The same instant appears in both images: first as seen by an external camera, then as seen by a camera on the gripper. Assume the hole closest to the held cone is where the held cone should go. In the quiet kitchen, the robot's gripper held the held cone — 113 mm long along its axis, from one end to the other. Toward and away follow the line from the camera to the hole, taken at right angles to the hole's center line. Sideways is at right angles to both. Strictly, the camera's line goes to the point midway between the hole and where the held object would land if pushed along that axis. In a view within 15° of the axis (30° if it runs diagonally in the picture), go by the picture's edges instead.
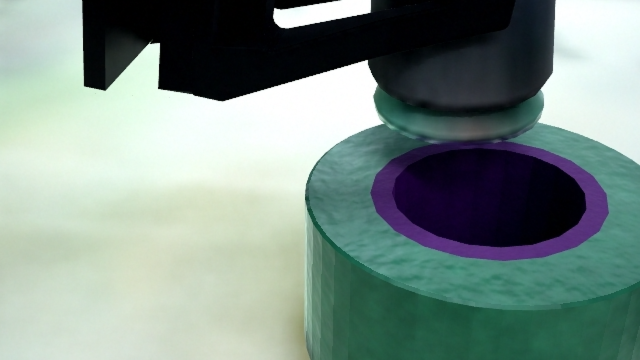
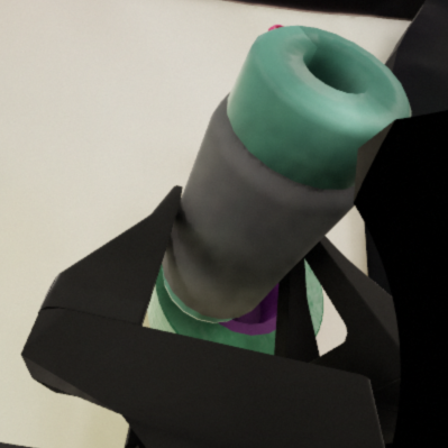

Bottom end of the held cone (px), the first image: (457, 107)
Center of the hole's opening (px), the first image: (488, 193)
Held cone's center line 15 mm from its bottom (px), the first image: (461, 60)
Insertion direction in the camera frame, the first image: [-0.01, 0.86, 0.50]
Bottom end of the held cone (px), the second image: (208, 276)
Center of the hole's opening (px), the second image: (242, 278)
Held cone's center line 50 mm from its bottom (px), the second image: (241, 223)
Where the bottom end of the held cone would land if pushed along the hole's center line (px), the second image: (202, 287)
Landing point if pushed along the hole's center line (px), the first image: (453, 150)

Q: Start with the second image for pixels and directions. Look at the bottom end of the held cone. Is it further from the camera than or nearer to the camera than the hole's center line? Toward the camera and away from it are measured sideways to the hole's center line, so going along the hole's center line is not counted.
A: Nearer

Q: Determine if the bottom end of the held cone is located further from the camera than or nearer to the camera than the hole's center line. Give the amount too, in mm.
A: Nearer, 20.2 mm

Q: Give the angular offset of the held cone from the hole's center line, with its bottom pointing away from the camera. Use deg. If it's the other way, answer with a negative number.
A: 1

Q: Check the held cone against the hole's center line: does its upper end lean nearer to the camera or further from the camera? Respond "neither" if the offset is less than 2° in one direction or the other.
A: neither

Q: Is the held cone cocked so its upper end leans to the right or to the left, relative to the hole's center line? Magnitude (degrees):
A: Right, 1°

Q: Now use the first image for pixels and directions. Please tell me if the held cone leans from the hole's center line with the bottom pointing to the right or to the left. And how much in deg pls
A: Right, 1°

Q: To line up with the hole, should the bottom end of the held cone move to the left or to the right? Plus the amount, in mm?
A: Right, 11.4 mm

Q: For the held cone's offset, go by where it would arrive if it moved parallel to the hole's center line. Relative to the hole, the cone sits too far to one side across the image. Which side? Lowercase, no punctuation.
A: left
